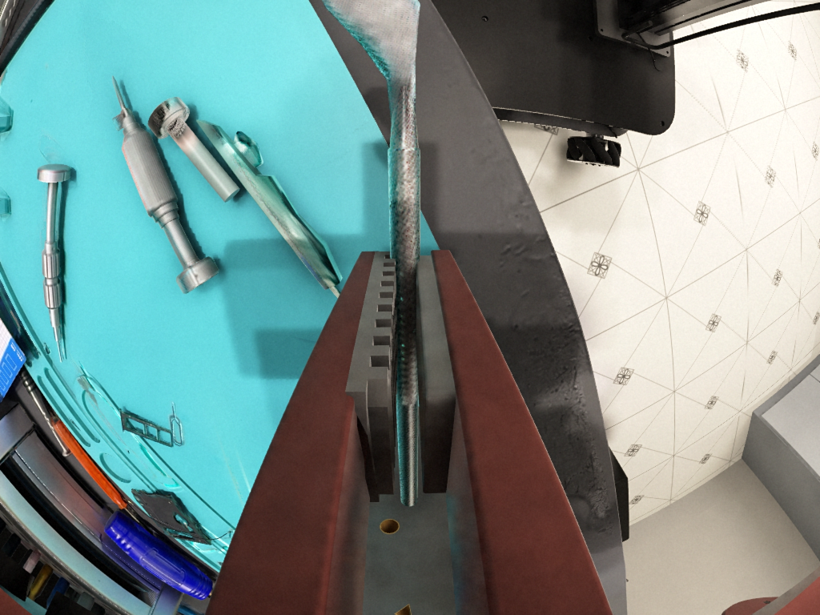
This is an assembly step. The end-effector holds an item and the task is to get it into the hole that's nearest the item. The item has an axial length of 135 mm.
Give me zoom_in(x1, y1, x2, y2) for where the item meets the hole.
zoom_in(350, 430, 470, 550)
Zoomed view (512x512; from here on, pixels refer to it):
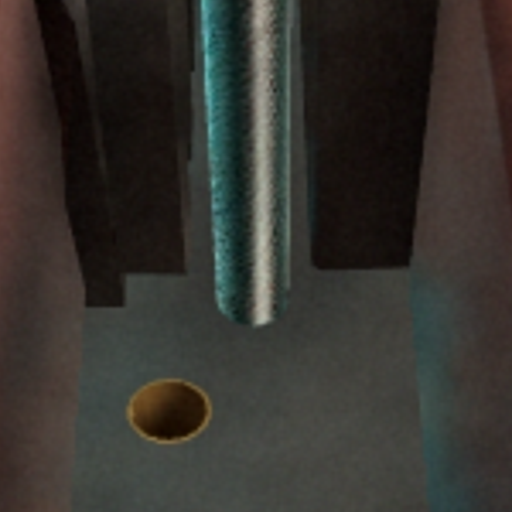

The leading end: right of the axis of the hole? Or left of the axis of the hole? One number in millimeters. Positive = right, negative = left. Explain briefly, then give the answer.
Leading end at (252, 301), hole at (169, 410)
Gap along the axis ≈ 15.3 mm
Pushed straight in, it lands at (257, 409)
Its miss has a component of 87.9 px right
Scale that way ≈ 12.31 px/mm
Offset = 87.9 / 12.31 = 7.1 mm
=> 7.1

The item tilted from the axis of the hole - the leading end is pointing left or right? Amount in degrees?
0 degrees

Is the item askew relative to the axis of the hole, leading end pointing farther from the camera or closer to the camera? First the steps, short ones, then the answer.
If it were straight, the item would be seen about 37° from end-on
It's seen about 32° from end-on
Its rear end leans 37 - 32 = 5° closer to the camera, so its leading end points farther from the camera
=> Farther
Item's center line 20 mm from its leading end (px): (250, 146)
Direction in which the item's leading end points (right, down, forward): [0.01, 0.88, 0.47]
